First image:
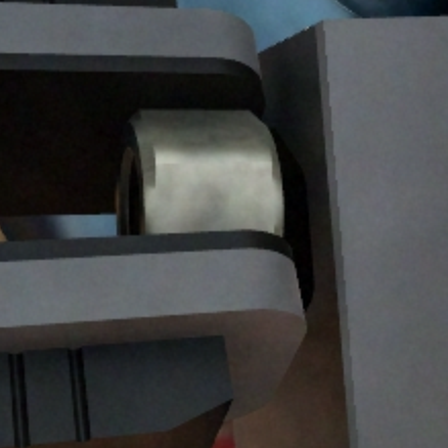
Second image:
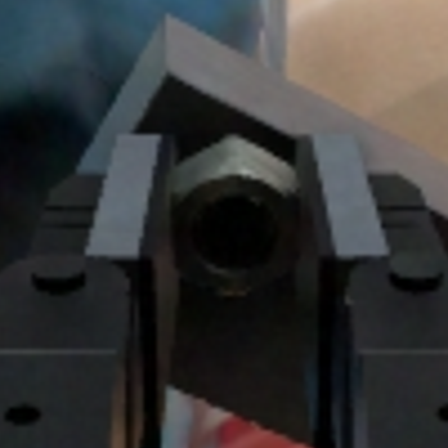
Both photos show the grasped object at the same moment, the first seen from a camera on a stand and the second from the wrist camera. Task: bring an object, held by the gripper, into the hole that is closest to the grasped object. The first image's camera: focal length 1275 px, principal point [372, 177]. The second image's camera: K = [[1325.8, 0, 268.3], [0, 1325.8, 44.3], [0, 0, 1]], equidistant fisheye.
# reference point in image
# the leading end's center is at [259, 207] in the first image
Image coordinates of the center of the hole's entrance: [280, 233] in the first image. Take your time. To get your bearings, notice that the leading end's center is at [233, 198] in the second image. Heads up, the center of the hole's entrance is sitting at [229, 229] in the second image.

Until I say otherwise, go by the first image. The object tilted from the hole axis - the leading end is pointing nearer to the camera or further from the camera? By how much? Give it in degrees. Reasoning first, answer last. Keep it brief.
If it were straight, the object would be seen about 74° from end-on
It's seen about 75° from end-on
Its back end leans 75 - 74 = 1° further from the camera, so its leading end points nearer to the camera
Final answer: 1° nearer

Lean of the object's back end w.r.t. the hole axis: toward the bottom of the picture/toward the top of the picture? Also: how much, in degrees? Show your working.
Leading end at [259, 207]
10 mm back along its center line: [141, 211]
If it were straight, that would be at [142, 217]
The difference has a component of 6.6 px toward the top of the picture
At about 12.2 px/mm, that's 6.6 / 12.2 = 0.5 mm
Its back end leans asin(0.5 / 10) = 3° that way, so its leading end points toward the bottom of the picture
Final answer: 3° up

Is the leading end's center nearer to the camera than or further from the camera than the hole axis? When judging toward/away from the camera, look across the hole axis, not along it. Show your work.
The first image: leading end at [259, 207], hole at [280, 233]
The second image: leading end at [233, 198], hole at [229, 229]
Let g be the gap along the axis, d the offset away from the first image's camera, and s the offset downward in the first image
s ≈ -2.4 mm
In the first image it looks 1.5 mm out along the axis: 0.96 g + 0.28 d = 1.5
In the second image it looks -3.7 mm out along the axis: 0.41 g + 0.73 d + 0.54 s = -3.7
Solving: g = 3.0 mm, d = -5.0 mm
Final answer: Nearer
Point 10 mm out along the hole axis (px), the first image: [169, 243]
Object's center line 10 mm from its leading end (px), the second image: [234, 230]
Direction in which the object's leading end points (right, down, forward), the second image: [-0.03, -0.26, 0.96]
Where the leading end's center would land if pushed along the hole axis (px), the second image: [231, 188]
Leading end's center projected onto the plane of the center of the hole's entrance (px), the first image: [294, 204]
